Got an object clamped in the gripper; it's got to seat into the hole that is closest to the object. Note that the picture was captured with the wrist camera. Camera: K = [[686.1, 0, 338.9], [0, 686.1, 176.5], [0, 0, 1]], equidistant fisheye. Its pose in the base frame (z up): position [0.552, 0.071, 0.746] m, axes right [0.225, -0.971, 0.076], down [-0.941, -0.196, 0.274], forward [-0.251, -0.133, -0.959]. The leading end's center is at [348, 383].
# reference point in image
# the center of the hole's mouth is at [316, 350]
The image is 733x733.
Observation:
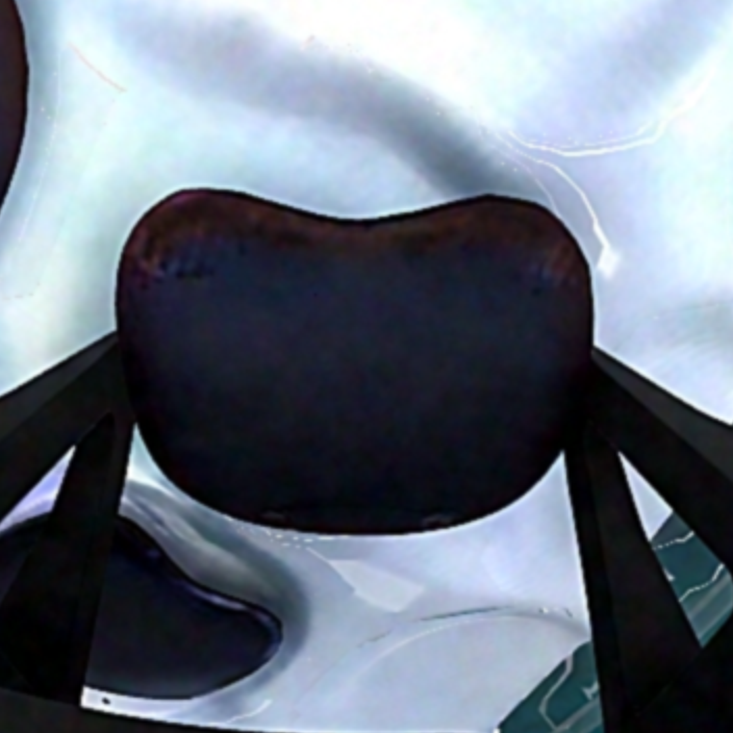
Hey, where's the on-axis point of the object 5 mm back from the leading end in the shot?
[347, 404]
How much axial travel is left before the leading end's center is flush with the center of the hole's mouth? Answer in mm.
11.6 mm
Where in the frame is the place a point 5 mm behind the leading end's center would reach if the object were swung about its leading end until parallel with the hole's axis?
[351, 400]
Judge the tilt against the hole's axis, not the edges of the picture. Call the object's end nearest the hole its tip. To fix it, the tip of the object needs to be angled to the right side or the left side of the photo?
It needs to be angled to the left side.
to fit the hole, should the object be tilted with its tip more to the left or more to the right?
left
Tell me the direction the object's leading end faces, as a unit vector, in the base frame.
[0.19, -0.08, -0.98]
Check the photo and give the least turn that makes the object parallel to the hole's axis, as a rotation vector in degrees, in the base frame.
[5, 11, 0]
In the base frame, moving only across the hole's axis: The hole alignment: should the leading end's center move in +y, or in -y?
+y
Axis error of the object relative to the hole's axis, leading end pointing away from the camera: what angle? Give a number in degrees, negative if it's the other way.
-8.6
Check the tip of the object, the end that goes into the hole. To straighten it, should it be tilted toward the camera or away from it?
Away from it
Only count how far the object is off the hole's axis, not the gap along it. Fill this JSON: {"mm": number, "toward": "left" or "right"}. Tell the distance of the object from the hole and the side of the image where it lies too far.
{"mm": 4.9, "toward": "right"}
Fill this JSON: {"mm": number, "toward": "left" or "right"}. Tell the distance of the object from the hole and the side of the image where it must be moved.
{"mm": 4.9, "toward": "left"}
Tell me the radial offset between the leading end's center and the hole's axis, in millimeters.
4.9
